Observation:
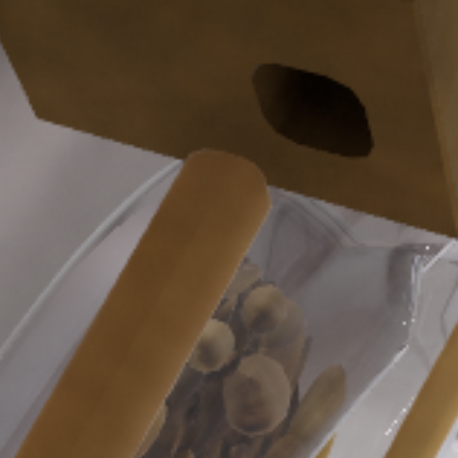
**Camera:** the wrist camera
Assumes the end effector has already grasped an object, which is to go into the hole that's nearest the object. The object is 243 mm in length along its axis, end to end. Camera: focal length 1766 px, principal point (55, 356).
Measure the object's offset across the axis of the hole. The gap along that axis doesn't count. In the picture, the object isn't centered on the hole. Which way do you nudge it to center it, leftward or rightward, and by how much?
Rightward, 2.7 mm
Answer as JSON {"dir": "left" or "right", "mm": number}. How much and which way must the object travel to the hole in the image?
{"dir": "right", "mm": 2.7}
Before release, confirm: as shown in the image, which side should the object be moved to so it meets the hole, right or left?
Right
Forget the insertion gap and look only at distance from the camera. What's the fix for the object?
Move it toward the camera.
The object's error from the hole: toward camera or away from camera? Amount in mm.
Away from camera, 2.0 mm.
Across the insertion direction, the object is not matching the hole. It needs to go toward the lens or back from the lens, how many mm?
Toward the lens, 2.0 mm.
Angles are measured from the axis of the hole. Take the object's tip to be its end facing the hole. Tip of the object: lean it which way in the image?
Right
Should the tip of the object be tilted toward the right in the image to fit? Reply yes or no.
yes
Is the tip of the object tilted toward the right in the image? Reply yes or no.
no
